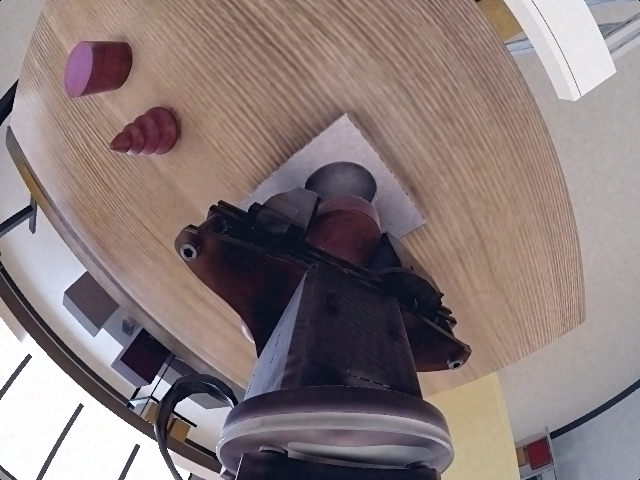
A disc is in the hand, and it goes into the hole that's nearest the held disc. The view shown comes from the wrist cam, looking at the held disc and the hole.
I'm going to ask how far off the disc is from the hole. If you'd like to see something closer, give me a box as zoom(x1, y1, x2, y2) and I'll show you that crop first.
zoom(260, 130, 440, 310)
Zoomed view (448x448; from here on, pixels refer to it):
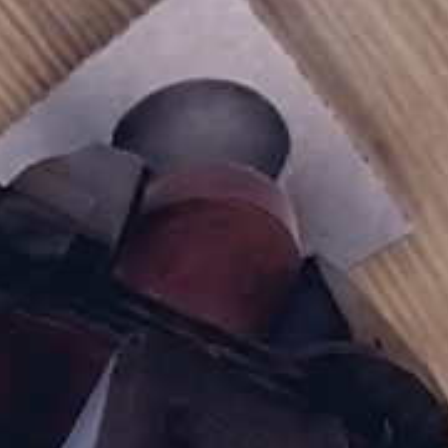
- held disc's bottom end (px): (203, 242)
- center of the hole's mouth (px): (193, 168)
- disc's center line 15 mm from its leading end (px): (198, 279)
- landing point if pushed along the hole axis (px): (206, 228)

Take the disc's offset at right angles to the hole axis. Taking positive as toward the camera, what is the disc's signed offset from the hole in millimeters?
-13.1 mm

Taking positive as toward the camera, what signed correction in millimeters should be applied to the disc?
+13.1 mm

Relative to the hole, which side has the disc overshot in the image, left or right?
Right

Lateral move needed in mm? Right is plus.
-5.4 mm
